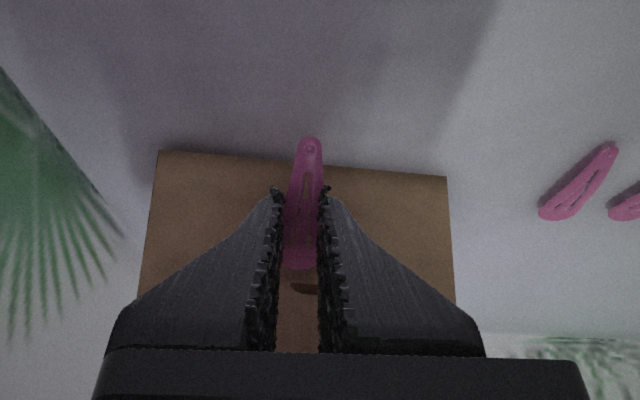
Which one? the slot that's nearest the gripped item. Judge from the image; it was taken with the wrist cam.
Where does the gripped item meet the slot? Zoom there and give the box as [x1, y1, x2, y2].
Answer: [180, 160, 400, 380]
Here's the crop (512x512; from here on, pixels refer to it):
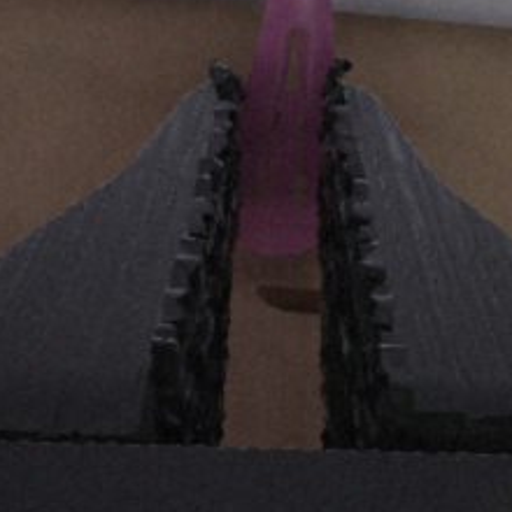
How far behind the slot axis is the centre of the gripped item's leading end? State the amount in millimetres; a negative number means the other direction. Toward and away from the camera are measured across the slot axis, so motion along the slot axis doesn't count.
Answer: +1.5
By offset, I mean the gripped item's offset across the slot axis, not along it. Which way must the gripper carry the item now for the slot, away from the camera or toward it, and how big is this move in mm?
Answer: Toward the camera, 1.5 mm.
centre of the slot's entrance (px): (312, 301)
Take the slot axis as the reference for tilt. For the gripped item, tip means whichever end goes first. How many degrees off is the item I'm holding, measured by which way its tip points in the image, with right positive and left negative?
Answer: 10°
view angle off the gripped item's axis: 42°
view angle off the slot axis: 21°
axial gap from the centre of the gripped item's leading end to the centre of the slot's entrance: 5.9 mm
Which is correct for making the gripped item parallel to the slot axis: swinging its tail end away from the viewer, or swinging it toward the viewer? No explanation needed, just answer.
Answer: toward
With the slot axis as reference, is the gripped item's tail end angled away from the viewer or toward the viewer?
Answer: away
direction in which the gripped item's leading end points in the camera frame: [-0.09, 0.73, 0.68]
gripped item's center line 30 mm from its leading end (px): (293, 66)
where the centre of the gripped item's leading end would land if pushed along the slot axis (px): (268, 272)
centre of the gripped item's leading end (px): (274, 254)
